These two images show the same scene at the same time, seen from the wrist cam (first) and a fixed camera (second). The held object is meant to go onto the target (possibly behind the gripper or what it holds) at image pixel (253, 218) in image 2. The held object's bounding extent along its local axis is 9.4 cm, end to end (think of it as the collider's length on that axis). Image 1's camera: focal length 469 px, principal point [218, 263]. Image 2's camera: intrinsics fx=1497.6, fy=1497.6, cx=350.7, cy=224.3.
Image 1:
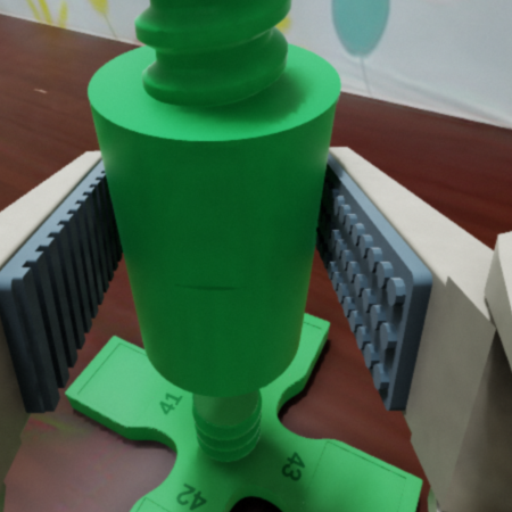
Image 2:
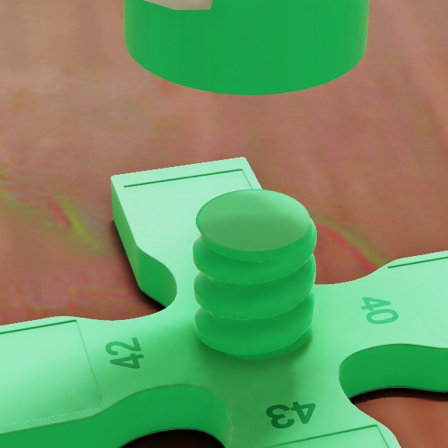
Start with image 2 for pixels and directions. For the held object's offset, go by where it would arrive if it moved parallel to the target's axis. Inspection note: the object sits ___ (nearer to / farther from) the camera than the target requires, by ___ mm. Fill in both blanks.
Nearer to, 1.5 mm
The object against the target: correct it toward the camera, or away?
away
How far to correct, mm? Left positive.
-1.2 mm
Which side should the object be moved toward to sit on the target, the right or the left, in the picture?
right
